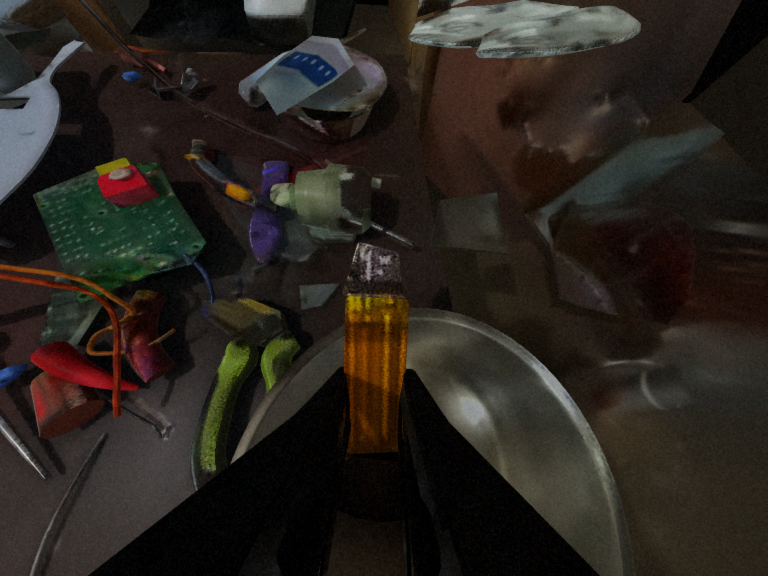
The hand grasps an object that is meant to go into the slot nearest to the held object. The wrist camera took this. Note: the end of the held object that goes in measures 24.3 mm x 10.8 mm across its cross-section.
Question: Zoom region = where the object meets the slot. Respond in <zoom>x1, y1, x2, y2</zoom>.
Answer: <zoom>230, 220, 580, 570</zoom>
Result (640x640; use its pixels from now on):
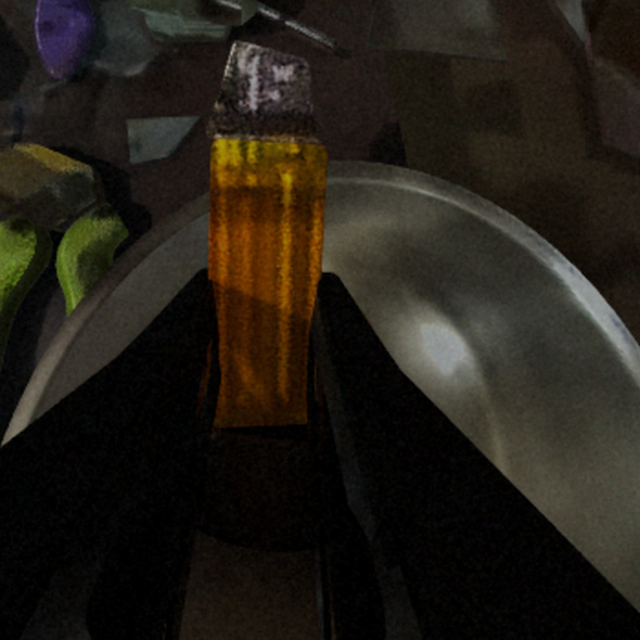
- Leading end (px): (256, 410)
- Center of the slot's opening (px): (273, 416)
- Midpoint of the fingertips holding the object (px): (263, 296)
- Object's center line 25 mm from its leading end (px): (264, 307)
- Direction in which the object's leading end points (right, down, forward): [-0.08, 0.99, 0.11]
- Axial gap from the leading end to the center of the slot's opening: 4.7 mm
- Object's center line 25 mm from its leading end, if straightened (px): (264, 304)
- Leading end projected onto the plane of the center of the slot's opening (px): (255, 429)
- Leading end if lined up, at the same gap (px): (275, 397)
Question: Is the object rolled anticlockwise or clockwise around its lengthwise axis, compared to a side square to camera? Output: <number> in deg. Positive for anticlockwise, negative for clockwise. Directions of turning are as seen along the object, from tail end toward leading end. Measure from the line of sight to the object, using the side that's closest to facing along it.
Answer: 4.1
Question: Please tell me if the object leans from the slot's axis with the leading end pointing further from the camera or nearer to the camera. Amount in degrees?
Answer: Further, 2.7 degrees
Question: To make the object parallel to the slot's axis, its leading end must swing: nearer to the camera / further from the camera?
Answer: Nearer
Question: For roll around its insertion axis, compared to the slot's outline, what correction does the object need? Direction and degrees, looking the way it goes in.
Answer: Clockwise 6.9°
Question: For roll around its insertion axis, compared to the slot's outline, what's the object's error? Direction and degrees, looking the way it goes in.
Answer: Counterclockwise 6.9°
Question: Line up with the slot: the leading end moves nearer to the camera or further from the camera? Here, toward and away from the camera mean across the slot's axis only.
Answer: Further
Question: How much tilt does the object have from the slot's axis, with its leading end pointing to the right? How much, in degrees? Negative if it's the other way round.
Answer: -0.3
